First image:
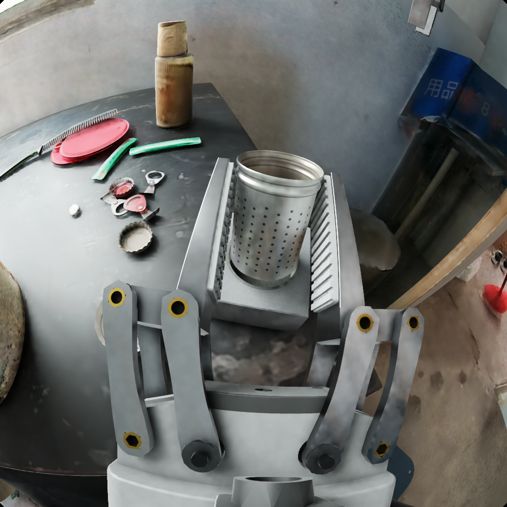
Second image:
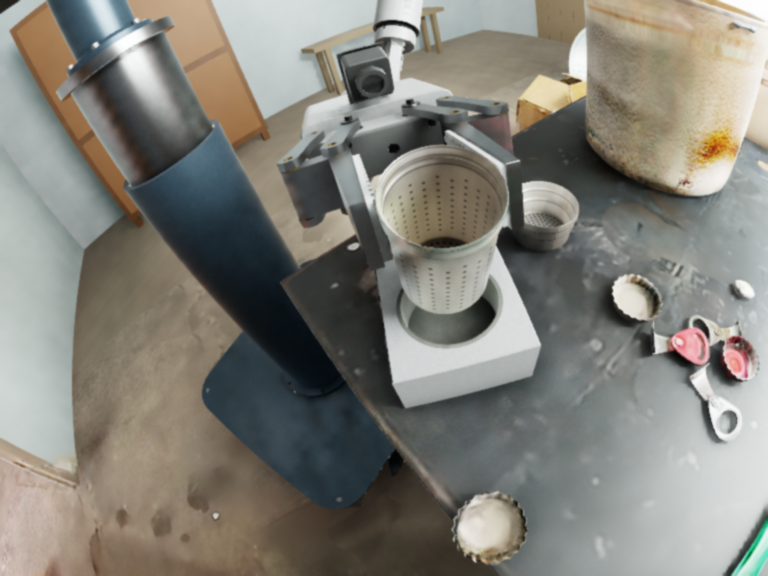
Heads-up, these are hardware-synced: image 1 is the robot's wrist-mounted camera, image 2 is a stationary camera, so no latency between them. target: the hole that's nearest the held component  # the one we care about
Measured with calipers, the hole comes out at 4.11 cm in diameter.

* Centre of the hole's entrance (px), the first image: (263, 255)
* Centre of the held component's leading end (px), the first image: (263, 258)
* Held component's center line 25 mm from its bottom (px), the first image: (270, 219)
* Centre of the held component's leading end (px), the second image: (444, 274)
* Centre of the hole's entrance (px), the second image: (449, 300)
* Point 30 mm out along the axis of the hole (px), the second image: (441, 250)
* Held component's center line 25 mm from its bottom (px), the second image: (443, 243)
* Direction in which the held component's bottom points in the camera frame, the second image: [0.16, 0.40, 0.90]
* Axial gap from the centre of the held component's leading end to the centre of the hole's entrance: 8.3 mm
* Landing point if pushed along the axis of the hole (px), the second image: (446, 286)
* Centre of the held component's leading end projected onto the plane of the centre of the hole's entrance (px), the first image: (261, 266)
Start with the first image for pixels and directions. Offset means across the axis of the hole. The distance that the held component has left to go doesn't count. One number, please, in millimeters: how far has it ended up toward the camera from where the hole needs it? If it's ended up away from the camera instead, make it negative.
+7.7 mm
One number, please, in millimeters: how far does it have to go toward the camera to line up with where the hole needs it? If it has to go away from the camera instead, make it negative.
-7.7 mm
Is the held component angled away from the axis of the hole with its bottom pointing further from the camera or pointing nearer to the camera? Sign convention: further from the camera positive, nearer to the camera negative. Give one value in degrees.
-15
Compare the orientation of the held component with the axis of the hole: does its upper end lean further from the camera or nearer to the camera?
Further
